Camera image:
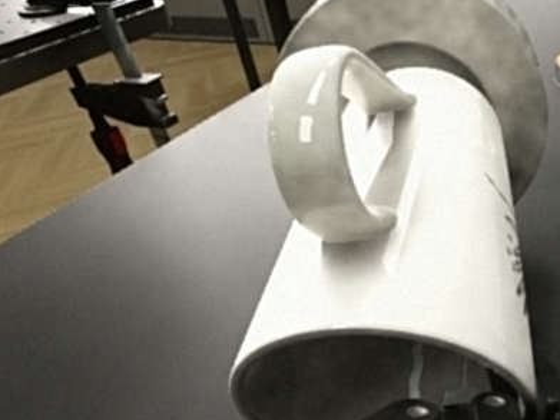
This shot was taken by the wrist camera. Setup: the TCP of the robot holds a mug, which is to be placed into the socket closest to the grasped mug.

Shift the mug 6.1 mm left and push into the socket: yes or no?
No. Tilt the mug's rear end 10.4° closer to the camera, pivoting on its leading end. Then make that move, and guide it straight in.
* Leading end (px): (420, 144)
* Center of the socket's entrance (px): (408, 135)
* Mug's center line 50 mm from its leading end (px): (409, 226)
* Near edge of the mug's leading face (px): (436, 67)
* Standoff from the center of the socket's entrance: 10.0 mm
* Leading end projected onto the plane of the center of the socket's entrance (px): (422, 134)
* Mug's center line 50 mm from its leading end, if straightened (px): (410, 205)
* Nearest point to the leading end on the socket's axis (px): (406, 145)
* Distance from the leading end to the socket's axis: 6.3 mm
